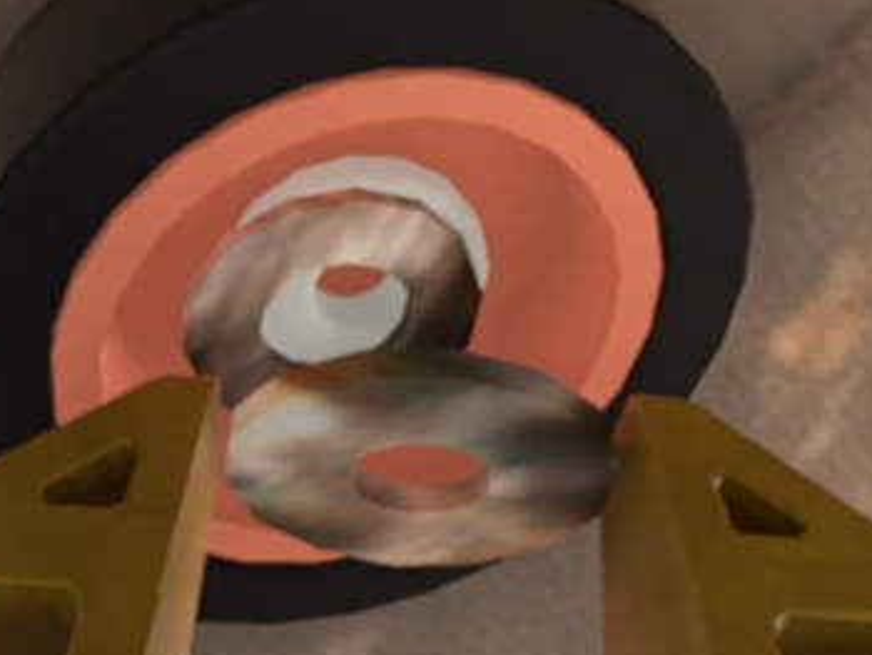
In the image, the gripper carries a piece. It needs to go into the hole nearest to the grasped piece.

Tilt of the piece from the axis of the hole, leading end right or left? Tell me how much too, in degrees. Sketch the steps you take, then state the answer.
Leading end at (422, 451)
10 mm back along its center line: (417, 577)
If it were straight, that would be at (452, 554)
The difference has a component of 39.9 px left
At about 13.97 px/mm, that's 39.9 / 13.97 = 2.9 mm
Its rear end leans asin(2.9 / 10) = 17° that way, so its leading end points right
Answer: 17° right
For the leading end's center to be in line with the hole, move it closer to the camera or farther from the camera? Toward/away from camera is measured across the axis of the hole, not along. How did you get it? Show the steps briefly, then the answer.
Leading end at (422, 451), hole at (369, 340)
Gap along the axis ≈ 11.9 mm
Pushed straight in, it lands at (391, 348)
Its miss has a component of 14.1 px farther from the camera
Scale that way ≈ 8.77 px/mm
Offset = 14.1 / 8.77 = 1.6 mm
Answer: Closer
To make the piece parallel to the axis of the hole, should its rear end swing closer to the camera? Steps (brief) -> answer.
If it were straight, the piece would be seen about 48° from end-on
It's seen about 61° from end-on
Its rear end leans 61 - 48 = 13° farther from the camera, so its leading end points closer to the camera
Answer: Yes
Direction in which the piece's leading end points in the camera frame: [0.00, -0.71, 0.70]
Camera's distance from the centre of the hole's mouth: 12.4 cm
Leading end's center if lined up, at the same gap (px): (398, 444)
